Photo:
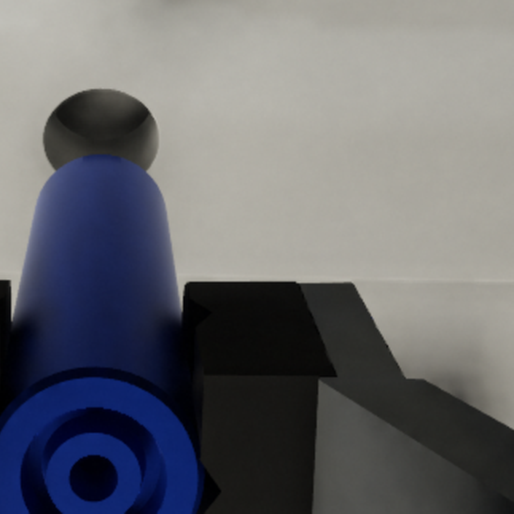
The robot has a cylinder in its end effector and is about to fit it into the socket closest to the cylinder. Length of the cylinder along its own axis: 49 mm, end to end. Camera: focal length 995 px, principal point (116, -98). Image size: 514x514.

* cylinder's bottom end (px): (100, 217)
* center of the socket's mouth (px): (101, 140)
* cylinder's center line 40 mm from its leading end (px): (95, 405)
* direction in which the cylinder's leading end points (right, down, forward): [-0.01, -0.07, 1.00]
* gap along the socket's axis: 24.4 mm
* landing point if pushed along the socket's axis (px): (101, 113)
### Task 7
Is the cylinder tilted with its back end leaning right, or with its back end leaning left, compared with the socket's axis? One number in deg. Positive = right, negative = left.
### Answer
0
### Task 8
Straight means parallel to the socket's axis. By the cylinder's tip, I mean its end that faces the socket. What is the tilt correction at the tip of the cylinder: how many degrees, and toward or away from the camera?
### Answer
15° toward the camera
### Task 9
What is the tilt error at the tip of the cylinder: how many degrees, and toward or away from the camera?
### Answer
15° away from the camera
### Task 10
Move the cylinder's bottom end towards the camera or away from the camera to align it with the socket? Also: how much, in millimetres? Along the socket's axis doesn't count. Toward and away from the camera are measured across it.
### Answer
away, 4.5 mm
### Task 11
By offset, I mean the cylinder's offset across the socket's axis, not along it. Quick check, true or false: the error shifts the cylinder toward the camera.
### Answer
True
